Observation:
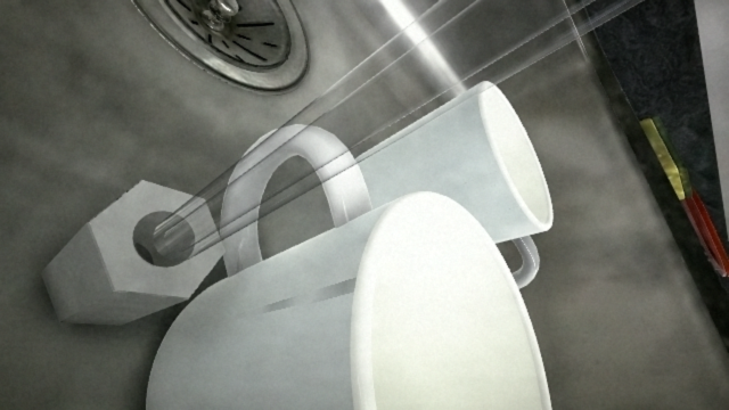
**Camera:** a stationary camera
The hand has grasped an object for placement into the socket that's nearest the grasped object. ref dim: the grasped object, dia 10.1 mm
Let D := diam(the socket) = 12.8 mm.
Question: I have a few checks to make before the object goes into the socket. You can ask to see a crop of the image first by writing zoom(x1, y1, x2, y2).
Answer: zoom(110, 150, 270, 310)
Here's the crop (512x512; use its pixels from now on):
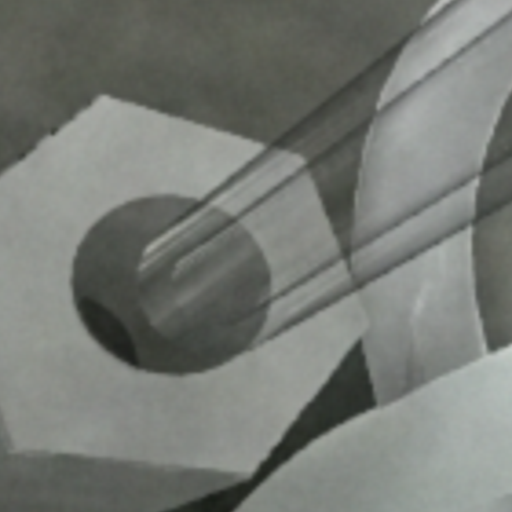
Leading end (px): (217, 285)
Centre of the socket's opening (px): (177, 283)
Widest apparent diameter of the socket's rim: 202 px
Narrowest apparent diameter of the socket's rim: 178 px
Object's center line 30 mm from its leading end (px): (453, 126)
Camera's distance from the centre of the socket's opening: 9.0 cm
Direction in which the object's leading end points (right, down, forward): [-0.73, 0.34, 0.59]
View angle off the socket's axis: 26°
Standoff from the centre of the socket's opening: 2.0 mm
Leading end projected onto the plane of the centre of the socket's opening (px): (205, 292)
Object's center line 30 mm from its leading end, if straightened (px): (457, 133)
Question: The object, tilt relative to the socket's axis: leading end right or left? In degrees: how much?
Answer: Right, 1°
